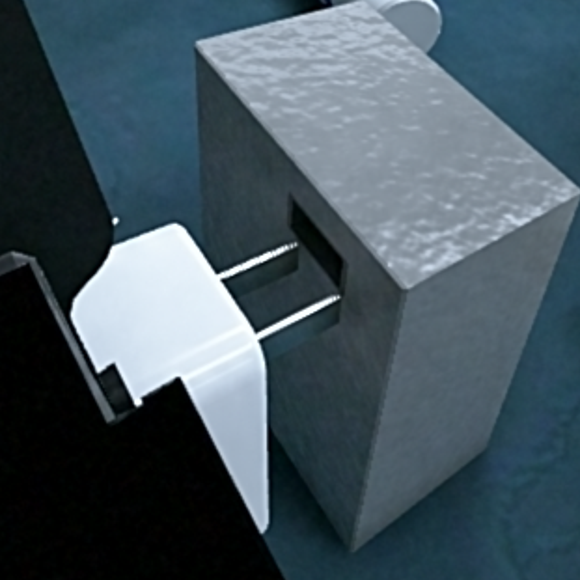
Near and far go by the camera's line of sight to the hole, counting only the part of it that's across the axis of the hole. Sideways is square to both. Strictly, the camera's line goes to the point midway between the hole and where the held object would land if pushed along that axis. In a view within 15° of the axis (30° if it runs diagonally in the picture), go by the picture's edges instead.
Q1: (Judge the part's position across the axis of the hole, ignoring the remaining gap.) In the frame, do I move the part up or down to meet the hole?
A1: up
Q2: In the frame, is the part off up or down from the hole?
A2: down
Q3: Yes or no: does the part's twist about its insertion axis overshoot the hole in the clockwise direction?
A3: No
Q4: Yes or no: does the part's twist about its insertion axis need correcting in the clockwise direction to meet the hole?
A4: Yes
